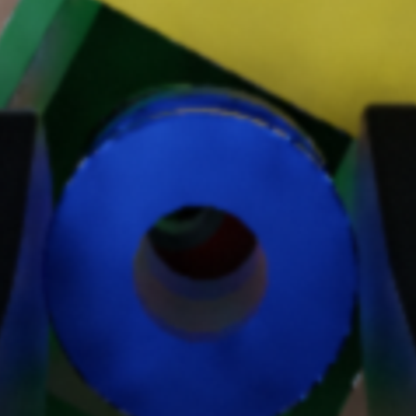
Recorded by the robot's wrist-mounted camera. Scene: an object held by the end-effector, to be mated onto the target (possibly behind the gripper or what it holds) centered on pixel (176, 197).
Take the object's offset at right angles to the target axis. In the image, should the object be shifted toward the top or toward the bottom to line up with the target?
Toward the bottom

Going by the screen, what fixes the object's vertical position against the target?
Bring it lower

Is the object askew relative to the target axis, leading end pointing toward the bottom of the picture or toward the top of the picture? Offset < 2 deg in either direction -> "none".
Up

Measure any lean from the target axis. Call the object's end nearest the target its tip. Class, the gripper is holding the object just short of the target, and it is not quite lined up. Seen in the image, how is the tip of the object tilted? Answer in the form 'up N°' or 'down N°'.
up 4°

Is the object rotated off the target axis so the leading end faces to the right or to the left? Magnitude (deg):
Right, 1 deg

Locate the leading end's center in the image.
[203, 222]

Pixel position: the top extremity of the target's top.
[176, 87]

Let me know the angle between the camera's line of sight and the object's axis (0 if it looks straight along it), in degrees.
13 deg

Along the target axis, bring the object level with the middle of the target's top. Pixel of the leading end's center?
[204, 189]

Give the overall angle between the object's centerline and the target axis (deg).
4 deg
